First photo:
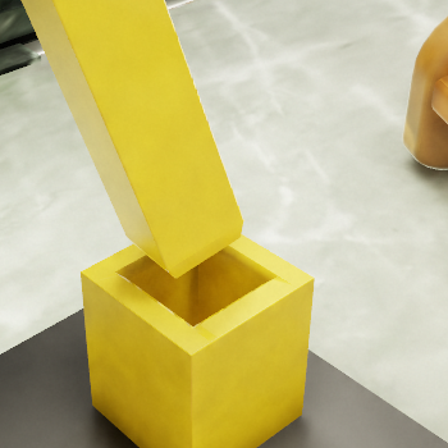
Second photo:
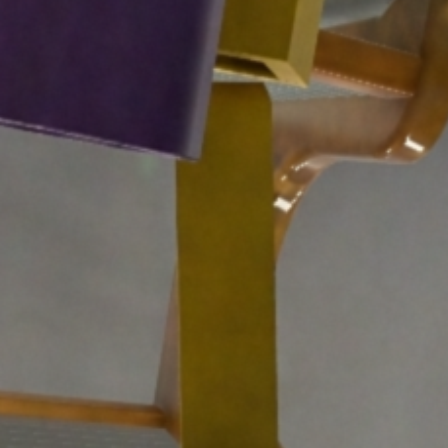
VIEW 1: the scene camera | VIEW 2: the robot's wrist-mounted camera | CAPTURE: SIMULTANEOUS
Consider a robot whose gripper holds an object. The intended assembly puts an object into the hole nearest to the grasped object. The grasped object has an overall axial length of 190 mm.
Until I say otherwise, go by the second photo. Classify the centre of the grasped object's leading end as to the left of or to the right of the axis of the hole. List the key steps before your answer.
Leading end at [221, 95], hole at [213, 60]
Gap along the axis ≈ 4.5 mm
Pushed straight in, it lands at [226, 63]
Its miss has a component of 13.7 px right
Scale that way ≈ 6.79 px/mm
Offset = 13.7 / 6.79 = 2.0 mm
Answer: Right
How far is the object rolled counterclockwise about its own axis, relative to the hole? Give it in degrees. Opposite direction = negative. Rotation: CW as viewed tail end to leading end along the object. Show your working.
Across its leading end, its midline runs from [178, 94] to [264, 95]
Matched to the hole, that would run from [179, 97] to [264, 92]
So it's rolled about 11° clockwise
Answer: -11
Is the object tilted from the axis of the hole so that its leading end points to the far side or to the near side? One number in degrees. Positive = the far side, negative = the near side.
15
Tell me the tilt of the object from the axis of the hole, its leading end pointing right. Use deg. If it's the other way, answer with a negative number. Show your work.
Leading end at [221, 95]
30 mm back along its center line: [225, 294]
If it were straight, that would be at [189, 293]
The difference has a component of 34.3 px right
At about 6.56 px/mm, that's 34.3 / 6.56 = 5.2 mm
Its tail end leans asin(5.2 / 30) = 10° that way, so its leading end points left
Answer: -10
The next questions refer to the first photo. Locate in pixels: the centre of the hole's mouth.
[195, 274]
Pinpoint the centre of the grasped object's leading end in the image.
[189, 244]
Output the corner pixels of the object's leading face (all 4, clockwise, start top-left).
[136, 250], [202, 208], [246, 237], [175, 282]
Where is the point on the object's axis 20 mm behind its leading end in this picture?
[146, 136]
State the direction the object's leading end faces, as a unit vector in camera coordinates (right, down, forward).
[0.36, 0.79, 0.50]
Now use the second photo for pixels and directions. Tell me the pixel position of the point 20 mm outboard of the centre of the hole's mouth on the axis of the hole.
[191, 197]
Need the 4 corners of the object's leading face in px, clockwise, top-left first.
[176, 78], [267, 79], [262, 110], [179, 109]
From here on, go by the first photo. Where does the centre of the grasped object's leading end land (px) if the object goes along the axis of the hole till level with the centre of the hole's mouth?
[189, 266]
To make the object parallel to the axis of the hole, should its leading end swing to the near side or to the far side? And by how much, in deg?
1 degree to the far side
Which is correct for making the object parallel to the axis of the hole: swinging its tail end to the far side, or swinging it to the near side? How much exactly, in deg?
1 degree to the near side
